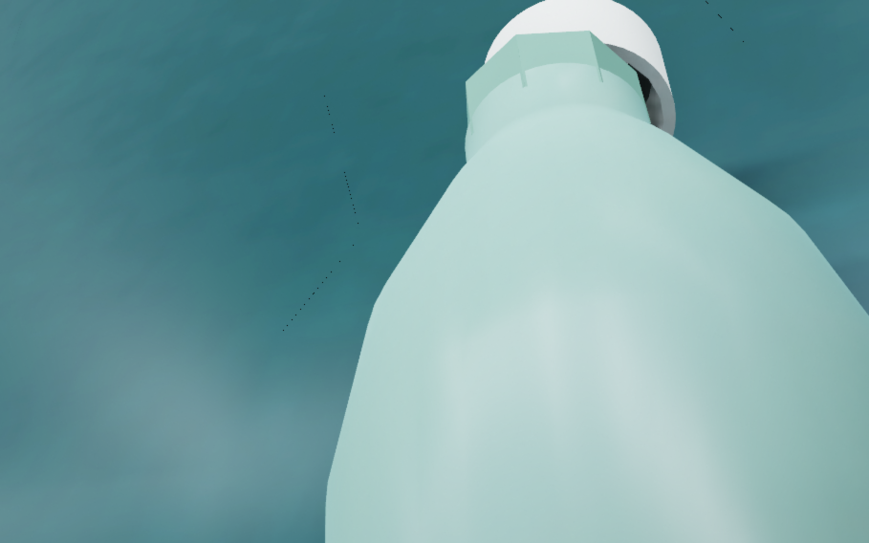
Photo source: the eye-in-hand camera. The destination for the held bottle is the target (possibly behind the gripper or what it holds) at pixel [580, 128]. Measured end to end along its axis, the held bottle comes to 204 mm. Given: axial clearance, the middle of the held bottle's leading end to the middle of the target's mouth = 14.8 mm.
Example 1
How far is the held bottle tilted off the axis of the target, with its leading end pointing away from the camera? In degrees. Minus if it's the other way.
-3.7

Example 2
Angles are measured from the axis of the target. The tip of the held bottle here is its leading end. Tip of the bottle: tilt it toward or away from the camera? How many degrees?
Away, 3.7°

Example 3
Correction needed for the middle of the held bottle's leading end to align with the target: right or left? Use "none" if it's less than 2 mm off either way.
right

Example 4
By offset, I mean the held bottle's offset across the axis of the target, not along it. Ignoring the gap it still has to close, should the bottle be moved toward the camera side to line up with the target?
No

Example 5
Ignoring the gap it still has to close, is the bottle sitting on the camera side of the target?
Yes

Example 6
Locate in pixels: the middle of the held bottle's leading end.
[550, 106]

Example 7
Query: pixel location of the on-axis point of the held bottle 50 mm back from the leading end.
[606, 389]

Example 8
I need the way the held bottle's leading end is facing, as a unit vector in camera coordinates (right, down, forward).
[-0.11, -0.78, 0.61]

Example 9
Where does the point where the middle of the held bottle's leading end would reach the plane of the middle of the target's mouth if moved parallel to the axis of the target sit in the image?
[543, 48]
